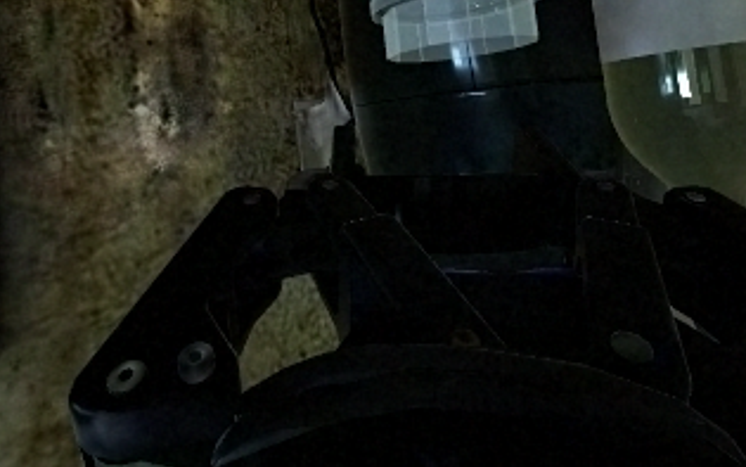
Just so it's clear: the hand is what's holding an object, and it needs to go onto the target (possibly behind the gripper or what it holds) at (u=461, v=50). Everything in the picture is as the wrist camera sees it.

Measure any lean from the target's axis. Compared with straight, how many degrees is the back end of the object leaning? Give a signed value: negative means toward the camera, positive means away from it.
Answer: -8.3°
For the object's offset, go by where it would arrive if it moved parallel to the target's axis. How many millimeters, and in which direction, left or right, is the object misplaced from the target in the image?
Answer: 10.5 mm, left
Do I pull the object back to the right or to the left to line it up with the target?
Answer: right
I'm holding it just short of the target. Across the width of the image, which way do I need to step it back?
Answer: To the right.
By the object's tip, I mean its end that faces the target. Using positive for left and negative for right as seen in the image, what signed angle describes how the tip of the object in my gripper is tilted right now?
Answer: -3.6°
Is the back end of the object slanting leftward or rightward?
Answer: It slants leftward.
